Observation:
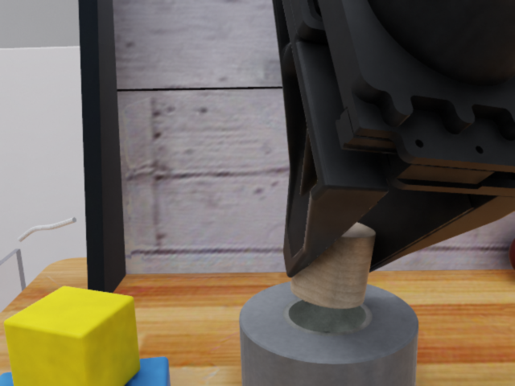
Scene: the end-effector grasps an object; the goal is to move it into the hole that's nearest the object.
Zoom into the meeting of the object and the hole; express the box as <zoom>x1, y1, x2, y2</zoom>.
<zoom>260, 190, 410, 340</zoom>
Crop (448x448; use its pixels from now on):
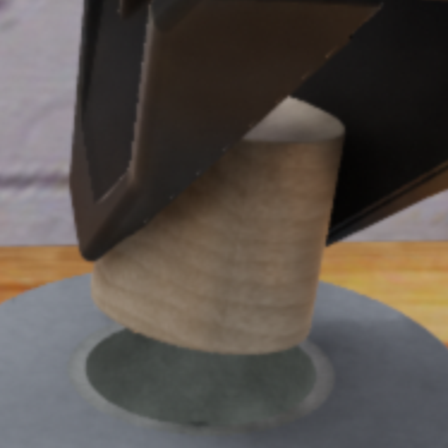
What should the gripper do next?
Tilt the object's top 9° left and 4° towards the camera, pivoting on its lower end. Then push it straight in.
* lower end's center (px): (198, 308)
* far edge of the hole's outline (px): (199, 317)
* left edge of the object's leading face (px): (89, 290)
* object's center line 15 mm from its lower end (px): (215, 206)
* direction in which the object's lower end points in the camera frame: [-0.13, 0.97, 0.19]
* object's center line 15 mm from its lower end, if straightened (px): (199, 207)
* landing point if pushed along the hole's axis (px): (198, 369)
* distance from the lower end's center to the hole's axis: 0 mm
